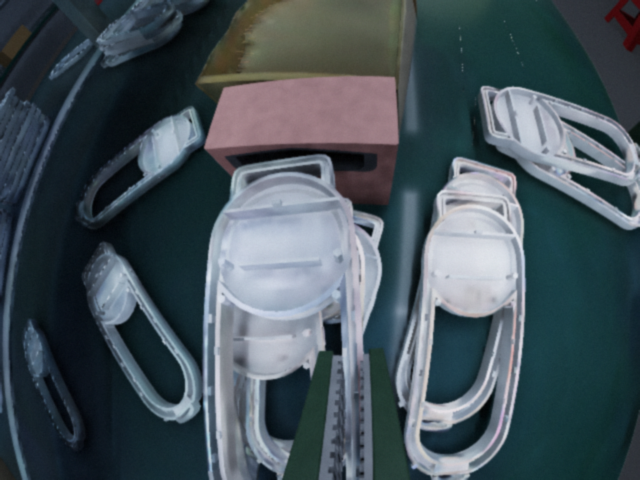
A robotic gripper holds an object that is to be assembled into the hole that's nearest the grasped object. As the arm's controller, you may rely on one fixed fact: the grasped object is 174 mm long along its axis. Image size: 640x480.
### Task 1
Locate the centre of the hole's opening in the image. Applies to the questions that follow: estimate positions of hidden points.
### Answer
(298, 160)
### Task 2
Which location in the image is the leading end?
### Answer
(283, 165)
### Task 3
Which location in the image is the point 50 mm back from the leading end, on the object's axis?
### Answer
(280, 265)
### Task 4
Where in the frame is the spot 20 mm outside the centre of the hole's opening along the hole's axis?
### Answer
(293, 196)
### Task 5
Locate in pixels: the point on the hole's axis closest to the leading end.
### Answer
(297, 168)
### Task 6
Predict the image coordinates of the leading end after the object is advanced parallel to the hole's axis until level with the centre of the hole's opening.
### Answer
(284, 156)
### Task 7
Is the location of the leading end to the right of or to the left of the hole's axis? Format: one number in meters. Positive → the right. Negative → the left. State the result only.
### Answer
-0.007
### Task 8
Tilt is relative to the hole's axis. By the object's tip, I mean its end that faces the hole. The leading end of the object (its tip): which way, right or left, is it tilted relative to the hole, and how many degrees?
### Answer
Left, 6°
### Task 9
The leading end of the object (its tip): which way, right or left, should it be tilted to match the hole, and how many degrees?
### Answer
Right, 6°
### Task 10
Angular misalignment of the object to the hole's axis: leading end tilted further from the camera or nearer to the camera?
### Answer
further
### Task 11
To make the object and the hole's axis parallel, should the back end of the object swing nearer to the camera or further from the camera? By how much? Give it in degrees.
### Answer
further, 10 deg
